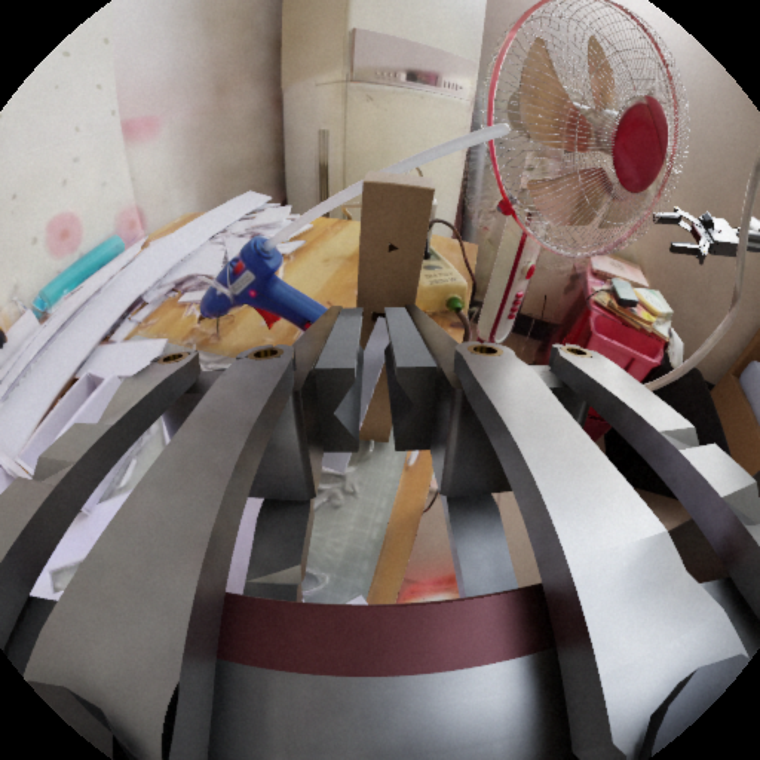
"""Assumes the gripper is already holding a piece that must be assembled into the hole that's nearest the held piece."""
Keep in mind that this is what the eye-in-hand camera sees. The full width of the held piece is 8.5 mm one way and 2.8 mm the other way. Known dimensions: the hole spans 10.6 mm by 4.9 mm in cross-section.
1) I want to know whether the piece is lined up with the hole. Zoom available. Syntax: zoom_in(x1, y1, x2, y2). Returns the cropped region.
zoom_in(300, 260, 450, 410)
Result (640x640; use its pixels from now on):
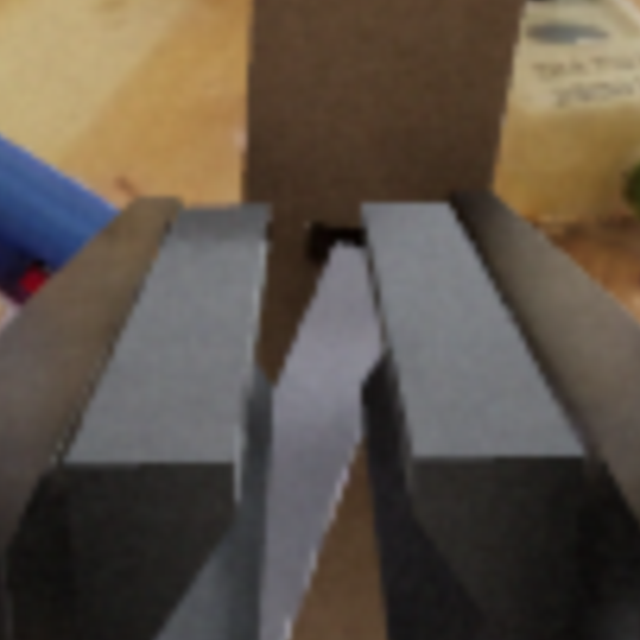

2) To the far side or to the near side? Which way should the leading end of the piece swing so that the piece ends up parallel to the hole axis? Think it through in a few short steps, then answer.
Leading end at x=376, y=261
30 mm back along its center line: x=281, y=507
If it were straight, that would be at x=358, y=484
The difference has a component of 40.0 px to the far side
At about 8.09 px/mm, that's 40.0 / 8.09 = 4.9 mm
Its rear end leans asin(4.9 / 30) = 9° that way, so its leading end points to the near side
Final answer: Far side

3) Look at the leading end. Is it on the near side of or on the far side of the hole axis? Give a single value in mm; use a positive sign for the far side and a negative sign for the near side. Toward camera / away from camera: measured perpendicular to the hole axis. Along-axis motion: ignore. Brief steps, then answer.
Leading end at x=376, y=261, hole at x=359, y=248
Gap along the axis ≈ 1.5 mm
Pushed straight in, it lands at x=377, y=252
Its miss has a component of 1.8 px to the far side
Scale that way ≈ 8.06 px/mm
Offset = 1.8 / 8.06 = 0.2 mm
Final answer: 0.2

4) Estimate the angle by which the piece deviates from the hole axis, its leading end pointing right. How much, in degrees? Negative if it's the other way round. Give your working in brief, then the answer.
Leading end at x=376, y=261
30 mm back along its center line: x=281, y=507
If it were straight, that would be at x=358, y=484
The difference has a component of 75.2 px left
At about 11.97 px/mm, that's 75.2 / 11.97 = 6.3 mm
Its rear end leans asin(6.3 / 30) = 12° that way, so its leading end points right
Final answer: 12

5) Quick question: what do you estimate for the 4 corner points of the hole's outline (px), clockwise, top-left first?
x=308, y=223, x=416, y=234, x=410, y=273, x=304, y=262

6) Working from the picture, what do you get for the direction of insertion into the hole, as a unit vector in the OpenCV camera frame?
[0.07, -0.74, 0.67]

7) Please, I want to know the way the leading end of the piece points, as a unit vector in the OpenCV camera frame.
[0.29, -0.80, 0.52]
